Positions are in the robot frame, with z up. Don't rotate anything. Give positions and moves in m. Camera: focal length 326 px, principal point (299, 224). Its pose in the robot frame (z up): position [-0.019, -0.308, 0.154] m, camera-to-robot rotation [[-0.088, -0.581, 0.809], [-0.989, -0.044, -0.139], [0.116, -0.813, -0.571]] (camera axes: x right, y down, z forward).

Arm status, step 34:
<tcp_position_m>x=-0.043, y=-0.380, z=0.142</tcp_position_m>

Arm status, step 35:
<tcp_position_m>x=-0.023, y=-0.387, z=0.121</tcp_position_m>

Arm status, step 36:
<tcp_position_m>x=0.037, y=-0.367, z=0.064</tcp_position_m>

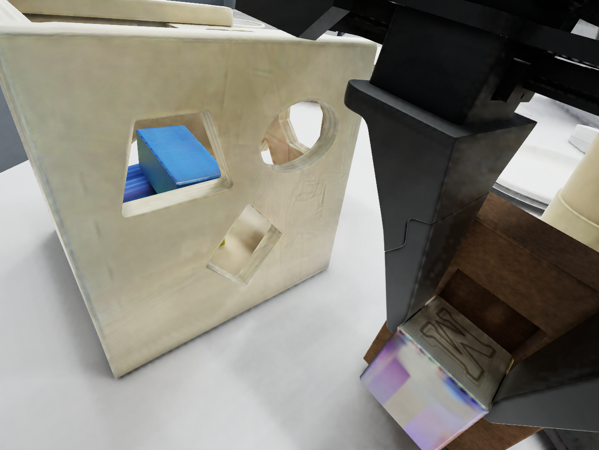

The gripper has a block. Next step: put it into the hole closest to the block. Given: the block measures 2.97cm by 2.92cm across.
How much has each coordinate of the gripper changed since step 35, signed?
x=0.060, y=0.020, z=-0.057
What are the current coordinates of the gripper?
x=0.037, y=-0.367, z=0.064
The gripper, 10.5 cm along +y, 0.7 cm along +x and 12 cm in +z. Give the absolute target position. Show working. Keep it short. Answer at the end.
Now at x=0.037, y=-0.367, z=0.064
Move by x=0.007, y=0.105, z=0.120
x: 0.037 + 0.007 = 0.044
y: -0.367 + 0.105 = -0.262
z: 0.064 + 0.120 = 0.184
Final answer: x=0.044, y=-0.262, z=0.184
